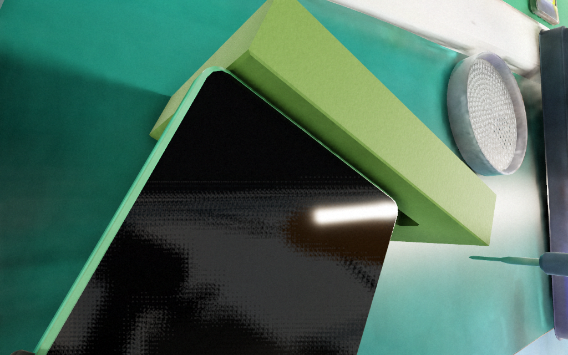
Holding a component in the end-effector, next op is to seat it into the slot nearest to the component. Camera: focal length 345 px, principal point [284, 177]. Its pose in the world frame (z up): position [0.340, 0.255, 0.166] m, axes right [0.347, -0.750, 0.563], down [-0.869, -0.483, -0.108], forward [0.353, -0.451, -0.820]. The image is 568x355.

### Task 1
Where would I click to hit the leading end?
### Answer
[316, 143]
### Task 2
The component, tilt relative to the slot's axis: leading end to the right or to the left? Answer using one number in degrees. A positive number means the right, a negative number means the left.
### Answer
2
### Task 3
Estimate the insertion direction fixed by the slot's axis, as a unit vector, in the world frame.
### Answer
[1.00, 0.00, 0.00]
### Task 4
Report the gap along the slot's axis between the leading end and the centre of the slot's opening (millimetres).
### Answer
1.7
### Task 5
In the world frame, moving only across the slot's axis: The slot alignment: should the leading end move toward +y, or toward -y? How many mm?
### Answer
22.7 mm -y
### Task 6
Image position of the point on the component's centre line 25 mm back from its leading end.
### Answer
[286, 216]
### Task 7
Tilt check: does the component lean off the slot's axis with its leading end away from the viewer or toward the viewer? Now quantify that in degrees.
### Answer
1 deg toward
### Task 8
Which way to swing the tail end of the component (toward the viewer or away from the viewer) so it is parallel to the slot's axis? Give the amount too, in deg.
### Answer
1 deg toward
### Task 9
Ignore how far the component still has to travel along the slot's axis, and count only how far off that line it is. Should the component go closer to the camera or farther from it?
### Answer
Farther
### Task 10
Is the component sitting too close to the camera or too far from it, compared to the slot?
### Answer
Too close
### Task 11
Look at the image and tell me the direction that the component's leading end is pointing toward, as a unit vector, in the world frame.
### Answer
[1.00, -0.01, 0.03]
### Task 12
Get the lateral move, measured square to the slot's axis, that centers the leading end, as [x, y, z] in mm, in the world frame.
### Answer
[0.0, -22.7, -11.3]
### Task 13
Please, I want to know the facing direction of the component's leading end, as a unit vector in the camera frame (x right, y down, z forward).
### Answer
[0.37, -0.87, 0.33]
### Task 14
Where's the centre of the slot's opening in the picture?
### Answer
[342, 178]
